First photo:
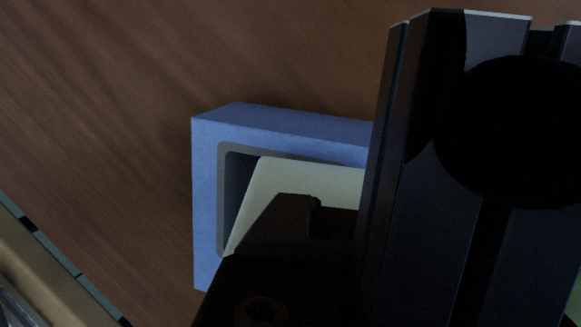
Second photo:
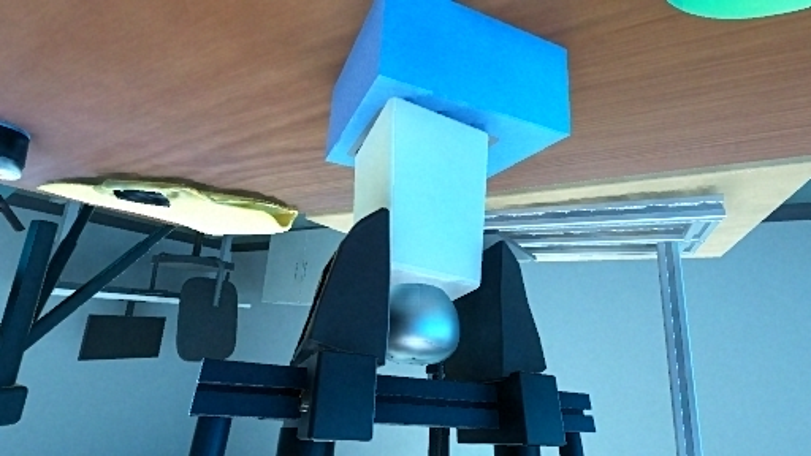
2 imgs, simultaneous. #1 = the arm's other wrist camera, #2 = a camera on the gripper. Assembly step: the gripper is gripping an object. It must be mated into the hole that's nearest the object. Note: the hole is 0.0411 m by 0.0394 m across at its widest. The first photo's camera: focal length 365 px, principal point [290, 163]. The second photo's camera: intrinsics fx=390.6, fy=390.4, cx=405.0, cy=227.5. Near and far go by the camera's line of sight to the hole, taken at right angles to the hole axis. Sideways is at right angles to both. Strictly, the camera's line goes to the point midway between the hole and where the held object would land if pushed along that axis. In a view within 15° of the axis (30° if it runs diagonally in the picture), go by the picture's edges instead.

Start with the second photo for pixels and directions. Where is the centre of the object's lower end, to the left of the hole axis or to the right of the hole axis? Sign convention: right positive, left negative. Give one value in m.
0.000

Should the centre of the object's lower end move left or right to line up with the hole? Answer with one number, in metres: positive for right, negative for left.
0.000

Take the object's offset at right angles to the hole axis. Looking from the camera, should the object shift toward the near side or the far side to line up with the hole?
Far side

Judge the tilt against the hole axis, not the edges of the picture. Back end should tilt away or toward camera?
away

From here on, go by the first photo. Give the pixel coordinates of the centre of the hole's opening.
[274, 216]

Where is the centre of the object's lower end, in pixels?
[308, 217]

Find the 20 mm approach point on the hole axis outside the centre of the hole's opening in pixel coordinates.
[250, 245]

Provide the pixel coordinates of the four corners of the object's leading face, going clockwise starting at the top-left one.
[259, 154], [373, 169], [354, 276], [249, 260]

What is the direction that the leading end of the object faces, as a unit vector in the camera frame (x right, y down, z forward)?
[0.08, -0.25, 0.96]

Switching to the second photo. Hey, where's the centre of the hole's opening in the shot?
[418, 147]

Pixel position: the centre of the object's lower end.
[418, 145]

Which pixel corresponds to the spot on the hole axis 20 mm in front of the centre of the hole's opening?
[415, 195]

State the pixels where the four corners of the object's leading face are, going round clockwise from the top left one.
[391, 92], [490, 132], [439, 184], [354, 156]

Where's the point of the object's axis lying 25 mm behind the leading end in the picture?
[416, 204]

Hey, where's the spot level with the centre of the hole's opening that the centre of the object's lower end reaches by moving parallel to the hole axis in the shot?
[419, 130]

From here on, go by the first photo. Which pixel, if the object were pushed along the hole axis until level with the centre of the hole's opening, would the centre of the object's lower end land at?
[313, 209]
